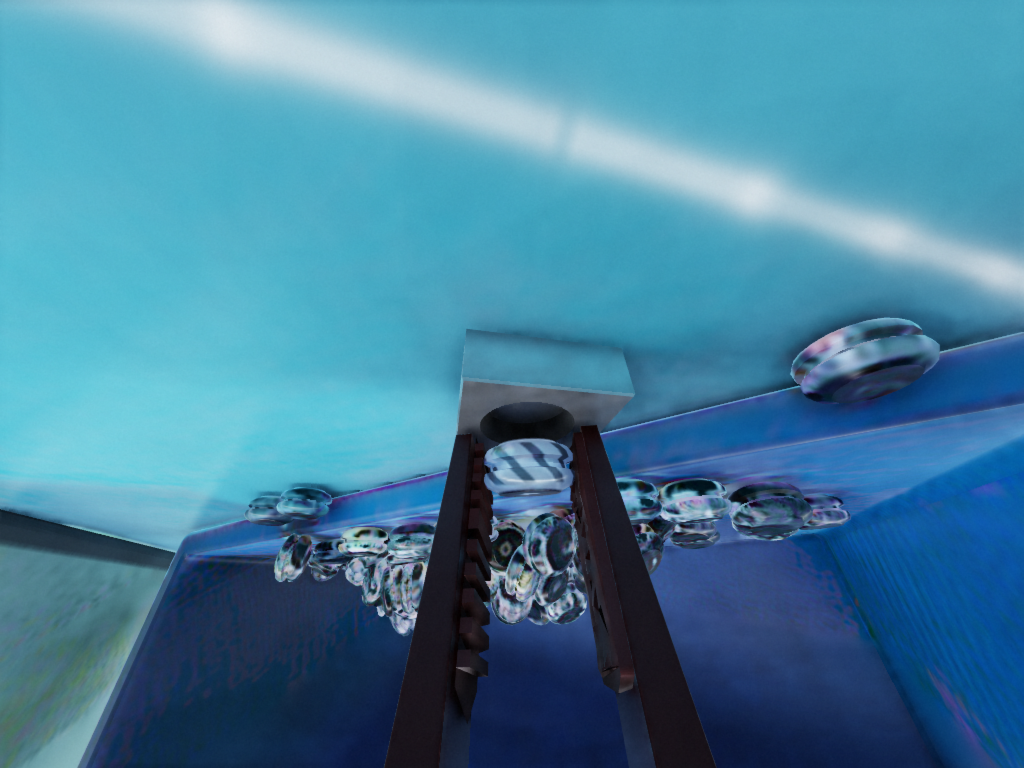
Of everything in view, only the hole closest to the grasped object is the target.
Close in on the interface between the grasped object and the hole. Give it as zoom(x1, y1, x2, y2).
zoom(400, 360, 600, 560)
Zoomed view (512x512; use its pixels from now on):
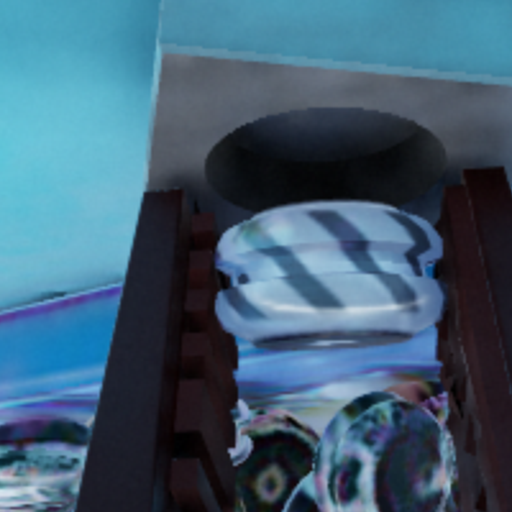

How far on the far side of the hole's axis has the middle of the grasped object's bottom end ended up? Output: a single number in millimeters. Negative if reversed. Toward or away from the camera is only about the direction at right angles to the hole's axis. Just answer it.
6

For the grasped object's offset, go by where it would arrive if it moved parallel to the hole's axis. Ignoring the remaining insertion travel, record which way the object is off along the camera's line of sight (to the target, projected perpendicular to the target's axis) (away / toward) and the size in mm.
Away, 6 mm

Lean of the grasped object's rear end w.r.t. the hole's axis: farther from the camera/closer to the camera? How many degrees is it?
farther, 11 deg
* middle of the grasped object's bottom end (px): [325, 217]
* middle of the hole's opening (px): [325, 171]
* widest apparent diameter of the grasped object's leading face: 198 px
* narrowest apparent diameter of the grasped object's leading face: 45 px
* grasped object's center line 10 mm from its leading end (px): [331, 321]
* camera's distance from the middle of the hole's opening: 7.7 cm
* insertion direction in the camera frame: [-0.02, -0.82, 0.58]
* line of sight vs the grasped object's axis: 77 deg
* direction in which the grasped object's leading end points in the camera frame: [-0.04, -0.91, 0.41]
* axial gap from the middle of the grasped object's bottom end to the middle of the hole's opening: 2 mm
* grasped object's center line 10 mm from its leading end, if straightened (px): [330, 317]
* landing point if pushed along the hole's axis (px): [324, 197]
